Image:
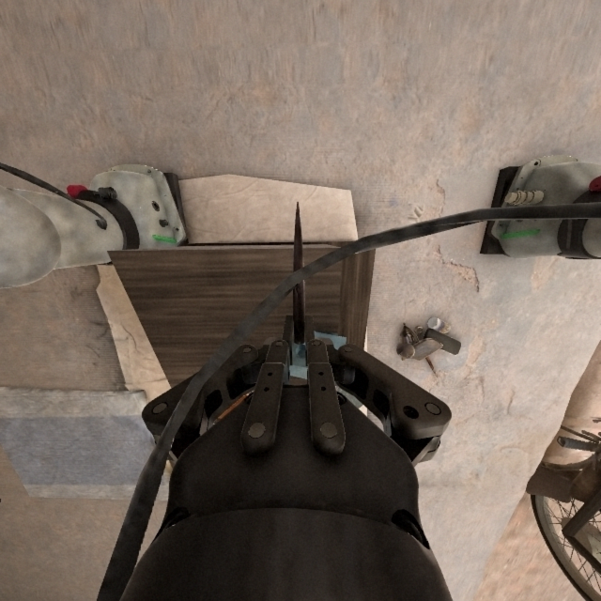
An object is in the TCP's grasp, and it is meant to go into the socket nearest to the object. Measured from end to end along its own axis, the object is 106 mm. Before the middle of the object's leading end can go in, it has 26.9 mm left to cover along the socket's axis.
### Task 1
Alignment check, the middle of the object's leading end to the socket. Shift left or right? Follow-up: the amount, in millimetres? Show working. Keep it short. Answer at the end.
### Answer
Leading end at (299, 340), socket at (303, 350)
Gap along the axis ≈ 26.9 mm
Pushed straight in, it lands at (299, 355)
Its miss has a component of 3.8 px left
Scale that way ≈ 1.04 px/mm
Offset = 3.8 / 1.04 = 3.7 mm
=> 3.7 mm right
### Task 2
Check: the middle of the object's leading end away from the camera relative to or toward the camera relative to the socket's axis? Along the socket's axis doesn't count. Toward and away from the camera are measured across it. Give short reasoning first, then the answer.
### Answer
Leading end at (299, 340), socket at (303, 350)
Gap along the axis ≈ 26.9 mm
Pushed straight in, it lands at (299, 355)
Its miss has a component of 4.8 px toward the camera
Scale that way ≈ 0.95 px/mm
Offset = 4.8 / 0.95 = 5.1 mm
=> Toward
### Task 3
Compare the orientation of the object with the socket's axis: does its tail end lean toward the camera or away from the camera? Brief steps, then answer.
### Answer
Leading end at (299, 340)
50 mm back along its center line: (298, 286)
If it were straight, that would be at (298, 300)
The difference has a component of 16.3 px away from the camera
At about 1.01 px/mm, that's 16.3 / 1.01 = 16.1 mm
Its tail end leans asin(16.1 / 50) = 19° that way, so its leading end points toward the camera
=> Away
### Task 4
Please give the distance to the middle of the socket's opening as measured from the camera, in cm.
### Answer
20.0 cm
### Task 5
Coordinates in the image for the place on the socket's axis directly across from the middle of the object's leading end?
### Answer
(303, 335)
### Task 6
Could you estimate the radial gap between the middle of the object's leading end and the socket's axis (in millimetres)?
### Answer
6.3
